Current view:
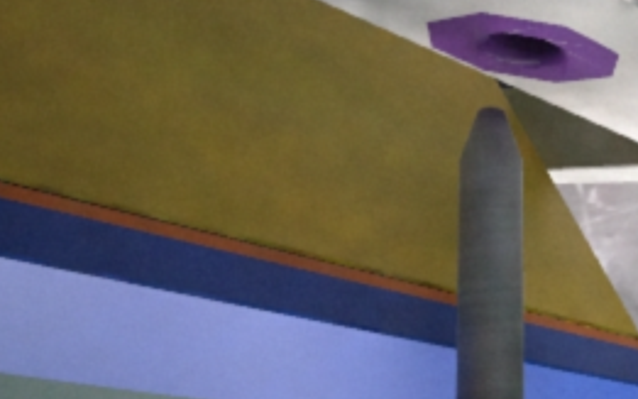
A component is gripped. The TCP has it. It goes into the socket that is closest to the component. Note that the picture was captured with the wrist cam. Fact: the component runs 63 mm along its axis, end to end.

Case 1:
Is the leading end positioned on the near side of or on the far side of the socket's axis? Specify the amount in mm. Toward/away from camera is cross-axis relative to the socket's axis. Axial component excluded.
Far side, 8.2 mm

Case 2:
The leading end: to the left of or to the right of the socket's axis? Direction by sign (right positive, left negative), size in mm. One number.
-1.9

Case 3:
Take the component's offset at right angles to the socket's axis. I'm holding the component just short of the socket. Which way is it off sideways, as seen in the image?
Left.

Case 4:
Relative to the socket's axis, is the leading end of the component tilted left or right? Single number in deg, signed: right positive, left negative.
-10

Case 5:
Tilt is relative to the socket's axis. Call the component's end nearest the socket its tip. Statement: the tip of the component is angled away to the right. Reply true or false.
false
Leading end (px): (491, 108)
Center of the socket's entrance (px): (522, 50)
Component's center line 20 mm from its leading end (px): (490, 327)
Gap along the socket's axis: 3.7 mm
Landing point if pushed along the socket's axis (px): (497, 71)
